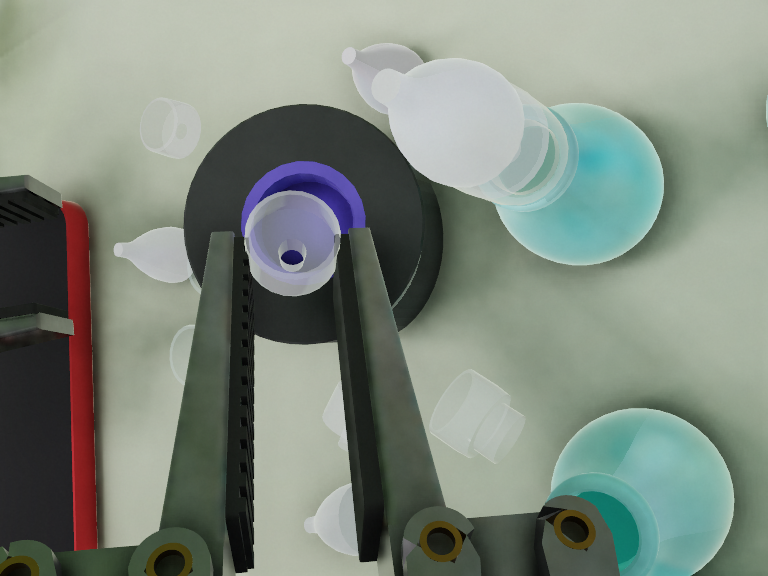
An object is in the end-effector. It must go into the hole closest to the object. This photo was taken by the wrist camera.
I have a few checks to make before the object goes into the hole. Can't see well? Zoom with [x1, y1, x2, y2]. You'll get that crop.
[130, 100, 410, 380]
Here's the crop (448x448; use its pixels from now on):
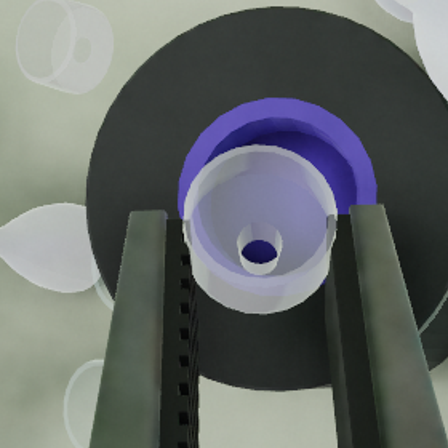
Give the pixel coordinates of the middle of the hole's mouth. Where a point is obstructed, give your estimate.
(277, 196)
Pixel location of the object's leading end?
(259, 257)
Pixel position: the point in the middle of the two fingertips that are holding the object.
(261, 279)
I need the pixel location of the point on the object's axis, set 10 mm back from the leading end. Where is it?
(260, 232)
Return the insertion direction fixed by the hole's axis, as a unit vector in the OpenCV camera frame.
[0.03, 0.06, 1.00]
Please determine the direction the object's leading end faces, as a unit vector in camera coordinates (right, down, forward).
[-0.13, 0.29, 0.95]
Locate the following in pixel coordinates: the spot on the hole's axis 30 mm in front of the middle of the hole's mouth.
(243, 161)
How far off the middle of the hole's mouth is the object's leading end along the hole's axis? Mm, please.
Unclear when looking along the axis: roughly 4 to 23 mm. A look from the side would help.
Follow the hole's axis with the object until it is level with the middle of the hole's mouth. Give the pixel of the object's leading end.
(274, 266)
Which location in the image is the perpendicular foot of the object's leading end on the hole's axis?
(261, 180)
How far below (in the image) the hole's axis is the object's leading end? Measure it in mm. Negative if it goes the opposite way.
10.8
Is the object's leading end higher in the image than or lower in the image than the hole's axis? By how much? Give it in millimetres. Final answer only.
10.8 mm lower
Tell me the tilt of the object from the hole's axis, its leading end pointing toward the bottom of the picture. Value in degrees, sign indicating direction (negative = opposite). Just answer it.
13
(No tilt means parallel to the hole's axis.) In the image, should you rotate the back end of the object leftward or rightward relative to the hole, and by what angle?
Leftward, 9°
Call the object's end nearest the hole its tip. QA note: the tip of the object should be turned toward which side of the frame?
Right
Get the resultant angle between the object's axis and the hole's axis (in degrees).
17
